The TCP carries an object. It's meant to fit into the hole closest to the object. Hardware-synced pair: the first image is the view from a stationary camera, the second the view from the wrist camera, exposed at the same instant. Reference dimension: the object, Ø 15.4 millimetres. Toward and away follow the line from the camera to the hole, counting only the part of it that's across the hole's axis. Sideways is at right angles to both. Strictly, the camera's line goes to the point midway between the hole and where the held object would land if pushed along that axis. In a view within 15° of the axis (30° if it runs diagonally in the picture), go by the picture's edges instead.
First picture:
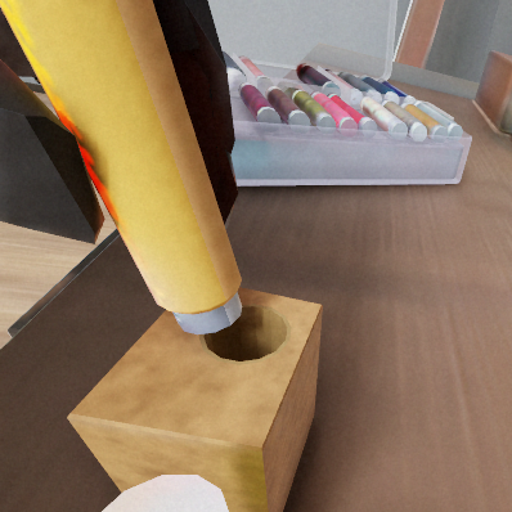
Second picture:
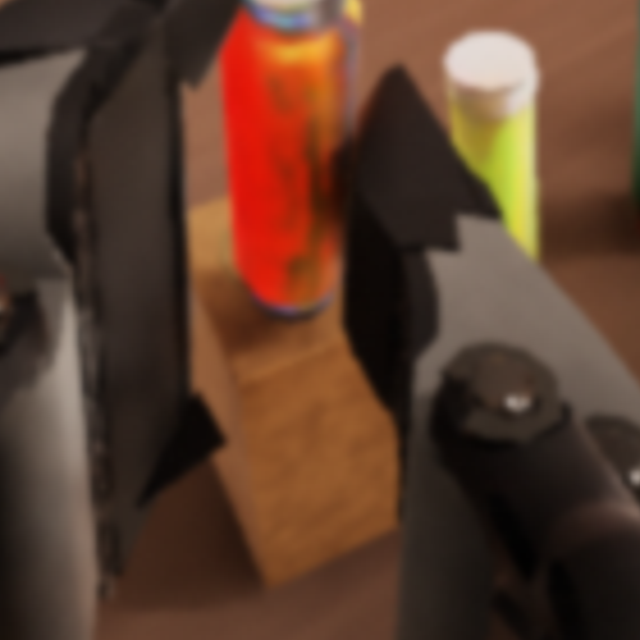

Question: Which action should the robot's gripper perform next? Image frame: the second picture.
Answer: Tilt the object's back end 3° to the left and 10° further from the camera, pivoting on its bottom. Shift the object 1.4 mm to the left and 7.8 mm further from the camera. Then guide it straight in.

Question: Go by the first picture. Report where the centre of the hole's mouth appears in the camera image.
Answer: (247, 331)

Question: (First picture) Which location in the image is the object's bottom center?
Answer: (211, 314)

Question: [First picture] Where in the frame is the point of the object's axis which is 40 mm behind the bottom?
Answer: (119, 94)

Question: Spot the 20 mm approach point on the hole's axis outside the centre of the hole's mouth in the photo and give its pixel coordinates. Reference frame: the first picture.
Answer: (238, 252)

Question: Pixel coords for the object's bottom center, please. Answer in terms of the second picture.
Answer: (292, 281)

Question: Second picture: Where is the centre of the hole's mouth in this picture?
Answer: (278, 245)

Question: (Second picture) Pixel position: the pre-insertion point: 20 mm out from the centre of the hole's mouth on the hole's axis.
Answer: (267, 144)

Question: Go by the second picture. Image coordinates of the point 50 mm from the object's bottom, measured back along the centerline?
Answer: (289, 42)

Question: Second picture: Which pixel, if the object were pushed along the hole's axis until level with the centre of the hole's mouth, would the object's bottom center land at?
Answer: (293, 289)

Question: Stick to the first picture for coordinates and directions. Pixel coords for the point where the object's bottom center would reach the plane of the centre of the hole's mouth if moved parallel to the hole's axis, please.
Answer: (212, 320)

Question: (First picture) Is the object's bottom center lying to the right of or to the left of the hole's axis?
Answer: left

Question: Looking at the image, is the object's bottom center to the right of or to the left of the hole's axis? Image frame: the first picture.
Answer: left

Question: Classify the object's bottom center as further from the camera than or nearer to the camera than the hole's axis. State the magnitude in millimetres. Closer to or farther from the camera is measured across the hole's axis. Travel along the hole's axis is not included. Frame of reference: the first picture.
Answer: further, 5.0 mm

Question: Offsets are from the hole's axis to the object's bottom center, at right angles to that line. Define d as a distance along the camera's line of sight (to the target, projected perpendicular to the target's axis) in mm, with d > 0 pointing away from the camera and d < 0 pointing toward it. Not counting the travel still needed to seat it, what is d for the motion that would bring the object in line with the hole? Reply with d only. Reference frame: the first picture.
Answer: -5.0
